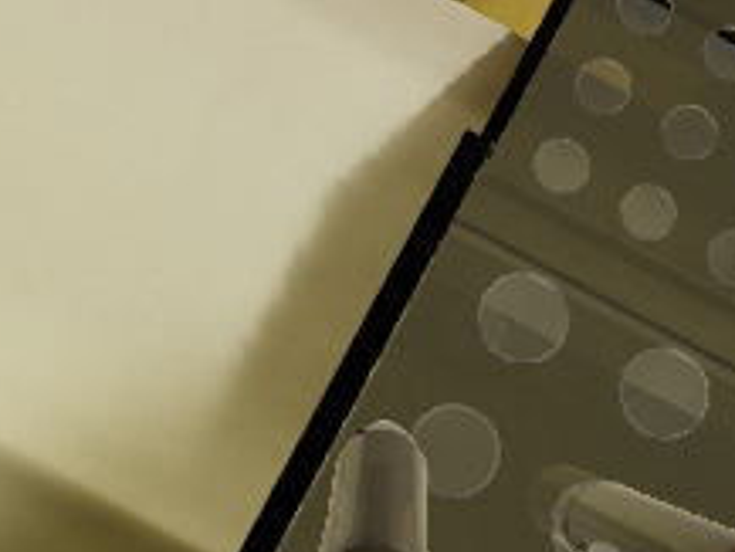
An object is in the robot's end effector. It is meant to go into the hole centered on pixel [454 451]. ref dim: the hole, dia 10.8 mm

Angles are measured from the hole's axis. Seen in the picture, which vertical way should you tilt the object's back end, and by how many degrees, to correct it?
Up, 15°
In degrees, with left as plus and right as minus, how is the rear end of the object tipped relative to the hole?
+2°
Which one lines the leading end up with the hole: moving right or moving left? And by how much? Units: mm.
right, 9 mm
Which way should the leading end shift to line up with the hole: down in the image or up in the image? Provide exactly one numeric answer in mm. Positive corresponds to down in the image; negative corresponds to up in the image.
2
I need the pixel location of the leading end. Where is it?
x=384, y=432
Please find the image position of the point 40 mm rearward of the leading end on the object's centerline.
x=374, y=542
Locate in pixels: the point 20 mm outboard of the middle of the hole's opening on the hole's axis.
x=463, y=455
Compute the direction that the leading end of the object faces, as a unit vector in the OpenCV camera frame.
[0.00, -0.17, 0.99]
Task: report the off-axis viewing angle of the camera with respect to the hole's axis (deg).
3°
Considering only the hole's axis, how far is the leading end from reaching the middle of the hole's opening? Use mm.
Can't tell exactly when looking along the axis: roughly 0 to 19 mm. A look from the side would help.
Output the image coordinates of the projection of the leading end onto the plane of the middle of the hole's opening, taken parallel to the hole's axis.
x=384, y=431
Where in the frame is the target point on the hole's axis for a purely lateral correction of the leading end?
x=456, y=451
